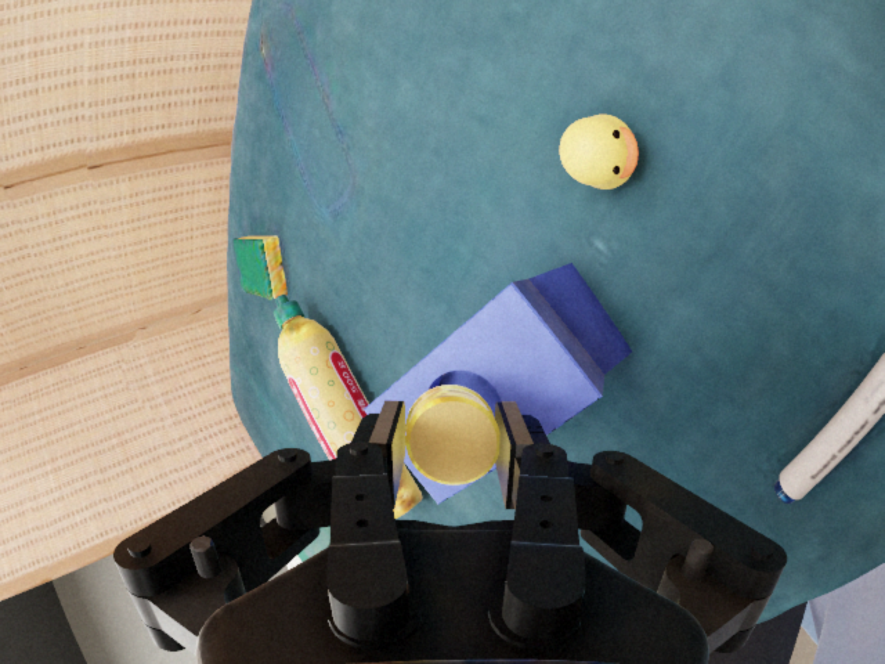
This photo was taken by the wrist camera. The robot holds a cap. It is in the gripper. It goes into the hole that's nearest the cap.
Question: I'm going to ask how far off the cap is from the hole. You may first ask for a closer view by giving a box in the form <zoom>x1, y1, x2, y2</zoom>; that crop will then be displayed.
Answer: <zoom>380, 320, 560, 500</zoom>
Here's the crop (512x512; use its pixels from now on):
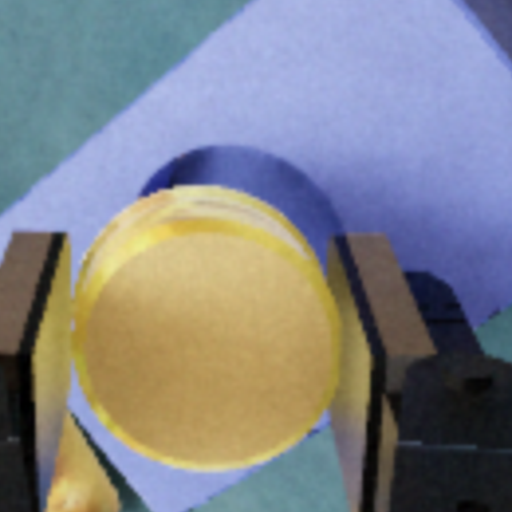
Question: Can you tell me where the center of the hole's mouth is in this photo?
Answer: (235, 258)
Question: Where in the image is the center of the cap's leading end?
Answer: (200, 307)
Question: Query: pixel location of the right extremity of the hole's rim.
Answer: (350, 271)
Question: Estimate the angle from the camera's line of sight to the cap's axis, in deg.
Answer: 12.7
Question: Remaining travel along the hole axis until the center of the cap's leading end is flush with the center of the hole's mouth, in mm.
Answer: 21.4 mm
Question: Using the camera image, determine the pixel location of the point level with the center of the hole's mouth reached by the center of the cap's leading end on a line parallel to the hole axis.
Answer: (251, 258)
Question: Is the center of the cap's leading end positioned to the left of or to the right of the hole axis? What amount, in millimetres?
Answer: 2.4 mm right
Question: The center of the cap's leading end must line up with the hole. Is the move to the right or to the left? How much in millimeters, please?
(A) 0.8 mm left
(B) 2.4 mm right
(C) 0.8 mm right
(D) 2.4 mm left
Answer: D
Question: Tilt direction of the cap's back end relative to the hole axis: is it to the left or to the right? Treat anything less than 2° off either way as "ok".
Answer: Right
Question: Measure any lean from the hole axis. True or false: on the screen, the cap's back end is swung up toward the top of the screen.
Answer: True
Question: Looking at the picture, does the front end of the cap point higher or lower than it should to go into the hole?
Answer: lower
